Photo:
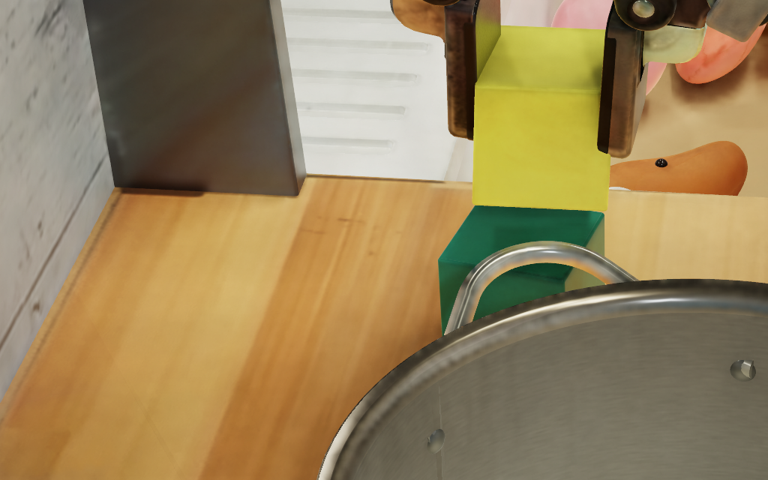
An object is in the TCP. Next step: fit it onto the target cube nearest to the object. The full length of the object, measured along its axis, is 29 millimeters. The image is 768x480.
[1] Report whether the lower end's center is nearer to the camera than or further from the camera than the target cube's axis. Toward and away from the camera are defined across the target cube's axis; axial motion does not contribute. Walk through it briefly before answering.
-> Lower end at (541, 175), target cube at (522, 235)
Gap along the axis ≈ 14.1 mm
Pushed straight on, it lands at (543, 229)
Its miss has a component of 4.8 px further from the camera
Scale that way ≈ 2.44 px/mm
Offset = 4.8 / 2.44 = 2.0 mm
Answer: Further
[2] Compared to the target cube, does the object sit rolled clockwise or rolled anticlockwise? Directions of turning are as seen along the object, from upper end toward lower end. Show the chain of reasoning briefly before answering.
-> Across its lower end, its midline runs from (475, 172) to (608, 178)
Matched to the target cube, that would run from (479, 162) to (605, 188)
So it's rolled about 17° anticlockwise
Answer: Anticlockwise
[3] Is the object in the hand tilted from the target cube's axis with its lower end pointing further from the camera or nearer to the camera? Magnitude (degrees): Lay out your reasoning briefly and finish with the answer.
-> If it were straight, the object would be seen about 59° from end-on
It's seen about 60° from end-on
Its upper end leans 60 - 59 = 1° further from the camera, so its lower end points nearer to the camera
Answer: 1° nearer
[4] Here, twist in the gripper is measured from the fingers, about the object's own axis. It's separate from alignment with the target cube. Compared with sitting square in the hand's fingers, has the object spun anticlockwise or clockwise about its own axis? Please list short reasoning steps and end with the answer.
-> Across its lower end, its midline runs from (475, 172) to (608, 178)
Square in the fingers, that would run from (477, 166) to (607, 184)
So it's rolled about 10° anticlockwise
Answer: Anticlockwise
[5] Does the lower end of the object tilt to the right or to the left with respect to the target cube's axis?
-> Left
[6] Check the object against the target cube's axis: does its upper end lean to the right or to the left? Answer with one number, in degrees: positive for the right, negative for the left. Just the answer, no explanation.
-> +3
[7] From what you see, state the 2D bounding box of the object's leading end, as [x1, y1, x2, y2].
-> [471, 140, 608, 212]
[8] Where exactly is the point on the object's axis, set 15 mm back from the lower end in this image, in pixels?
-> (544, 115)
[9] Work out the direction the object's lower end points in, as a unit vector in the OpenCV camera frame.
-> [0.00, 0.85, 0.53]
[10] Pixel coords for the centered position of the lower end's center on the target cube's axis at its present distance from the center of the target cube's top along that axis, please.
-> (520, 180)
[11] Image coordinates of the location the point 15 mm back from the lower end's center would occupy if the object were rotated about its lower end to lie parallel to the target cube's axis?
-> (540, 115)
